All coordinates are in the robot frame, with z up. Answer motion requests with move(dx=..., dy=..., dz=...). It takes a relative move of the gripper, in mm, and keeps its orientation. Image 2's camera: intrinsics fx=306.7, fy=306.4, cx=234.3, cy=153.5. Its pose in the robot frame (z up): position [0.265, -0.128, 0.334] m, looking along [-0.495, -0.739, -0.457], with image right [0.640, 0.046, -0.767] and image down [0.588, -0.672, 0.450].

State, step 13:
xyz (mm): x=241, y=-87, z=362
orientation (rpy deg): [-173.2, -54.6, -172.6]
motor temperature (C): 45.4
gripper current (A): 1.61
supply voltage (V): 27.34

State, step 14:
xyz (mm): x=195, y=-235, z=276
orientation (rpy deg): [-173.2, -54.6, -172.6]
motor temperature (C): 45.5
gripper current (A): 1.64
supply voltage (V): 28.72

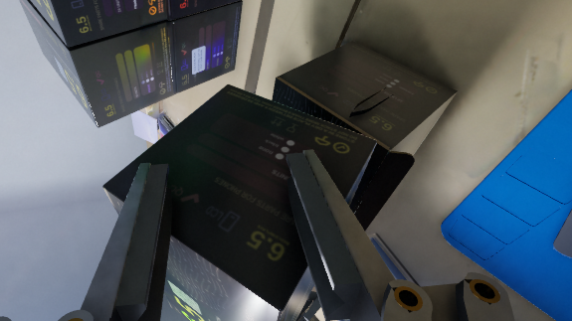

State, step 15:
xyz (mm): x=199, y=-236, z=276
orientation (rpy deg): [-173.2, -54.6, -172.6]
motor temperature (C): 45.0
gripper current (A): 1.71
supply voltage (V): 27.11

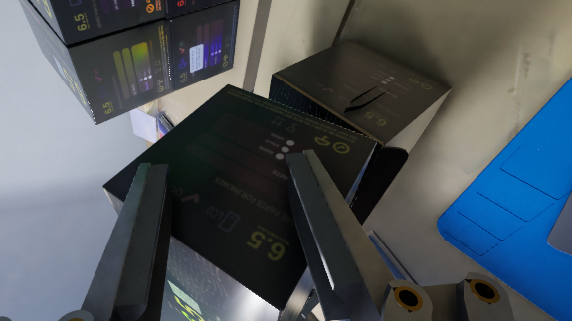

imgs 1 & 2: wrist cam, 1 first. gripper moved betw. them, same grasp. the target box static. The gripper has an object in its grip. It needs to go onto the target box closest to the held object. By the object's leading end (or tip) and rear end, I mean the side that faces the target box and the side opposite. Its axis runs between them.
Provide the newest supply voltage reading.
27.11 V
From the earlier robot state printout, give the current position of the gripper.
x=199, y=-236, z=276
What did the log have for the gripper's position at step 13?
x=241, y=-87, z=362
